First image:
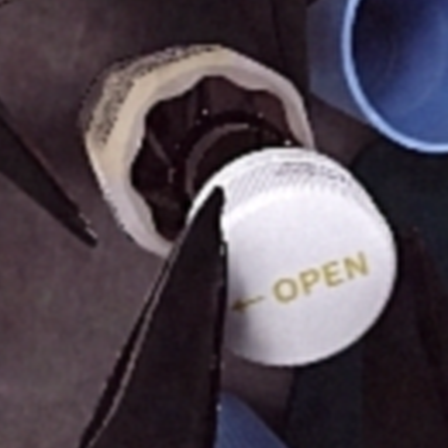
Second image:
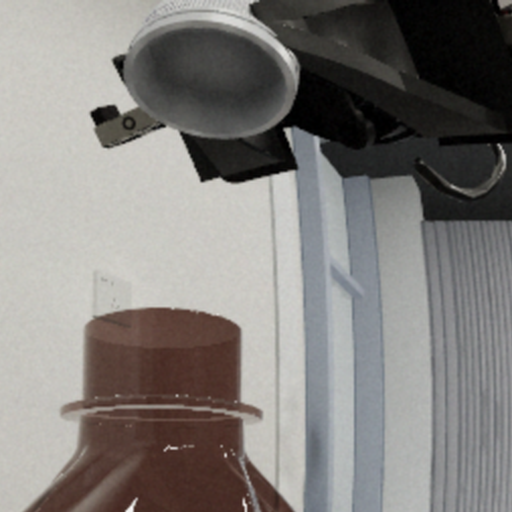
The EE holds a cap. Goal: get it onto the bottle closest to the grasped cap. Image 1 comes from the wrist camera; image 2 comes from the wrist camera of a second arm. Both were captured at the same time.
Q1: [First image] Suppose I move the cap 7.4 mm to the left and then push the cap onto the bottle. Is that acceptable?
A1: No. That move goes the wrong way. Tilt the cap's tail end 5° to the right and 14° toward the top of the picture, pivoting on its leading end. Shift the cap 7.4 mm to the right. Then slide it straight on.
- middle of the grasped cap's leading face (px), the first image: (278, 235)
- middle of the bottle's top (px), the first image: (248, 183)
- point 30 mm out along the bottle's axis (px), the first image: (286, 206)
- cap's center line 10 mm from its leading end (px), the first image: (291, 265)
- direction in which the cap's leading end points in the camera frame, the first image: [-0.18, -0.41, 0.89]
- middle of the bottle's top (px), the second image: (163, 330)
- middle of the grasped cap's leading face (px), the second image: (208, 84)
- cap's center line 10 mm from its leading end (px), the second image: (216, 57)
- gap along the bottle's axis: 50.2 mm
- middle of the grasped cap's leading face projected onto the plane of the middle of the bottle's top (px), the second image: (209, 327)
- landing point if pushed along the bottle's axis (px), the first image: (215, 187)

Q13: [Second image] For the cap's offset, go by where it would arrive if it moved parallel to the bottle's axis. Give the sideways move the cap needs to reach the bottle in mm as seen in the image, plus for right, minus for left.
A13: -7.0 mm
